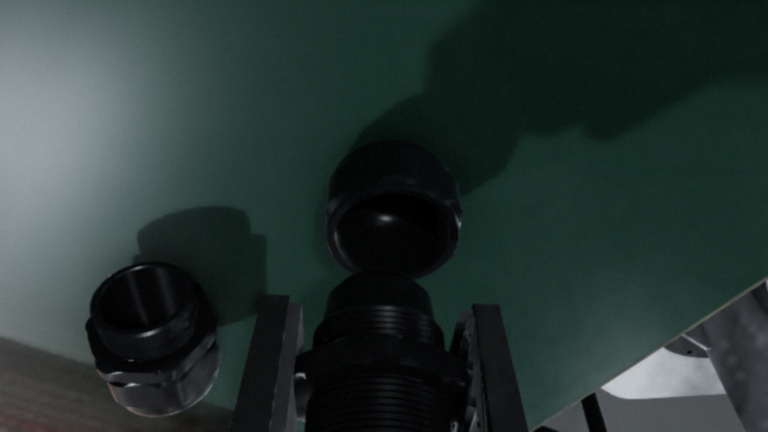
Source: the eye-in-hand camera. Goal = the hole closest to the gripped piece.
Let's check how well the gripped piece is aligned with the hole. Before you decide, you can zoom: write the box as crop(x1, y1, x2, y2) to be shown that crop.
crop(230, 62, 600, 432)
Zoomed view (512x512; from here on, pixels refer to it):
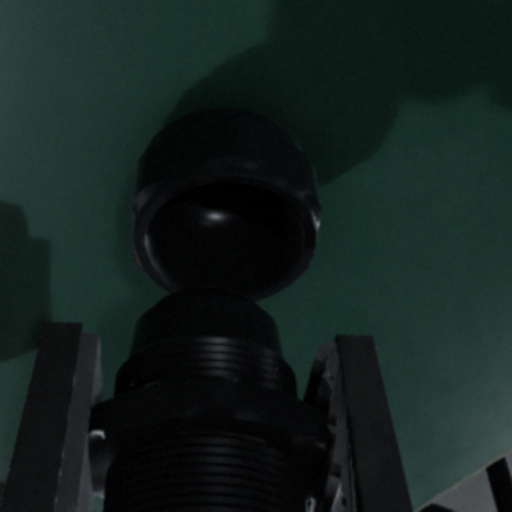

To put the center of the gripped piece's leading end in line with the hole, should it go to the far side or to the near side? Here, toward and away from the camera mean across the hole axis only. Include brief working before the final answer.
Leading end at (206, 316), hole at (225, 245)
Gap along the axis ≈ 17.9 mm
Pushed straight in, it lands at (205, 250)
Its miss has a component of 5.1 px to the far side
Scale that way ≈ 3.46 px/mm
Offset = 5.1 / 3.46 = 1.5 mm
Final answer: Near side

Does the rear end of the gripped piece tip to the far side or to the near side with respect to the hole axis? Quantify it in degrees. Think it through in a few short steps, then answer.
Leading end at (206, 316)
30 mm back along its center line: (205, 465)
If it were straight, that would be at (207, 455)
The difference has a component of 11.4 px to the far side
At about 3.28 px/mm, that's 11.4 / 3.28 = 3.5 mm
Its rear end leans asin(3.5 / 30) = 7° that way, so its leading end points to the near side
Final answer: Far side, 7°
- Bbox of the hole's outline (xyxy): [146, 183, 305, 298]
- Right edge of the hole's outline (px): (306, 243)
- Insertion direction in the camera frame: [-0.01, -0.67, 0.74]
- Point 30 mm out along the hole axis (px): (229, 361)
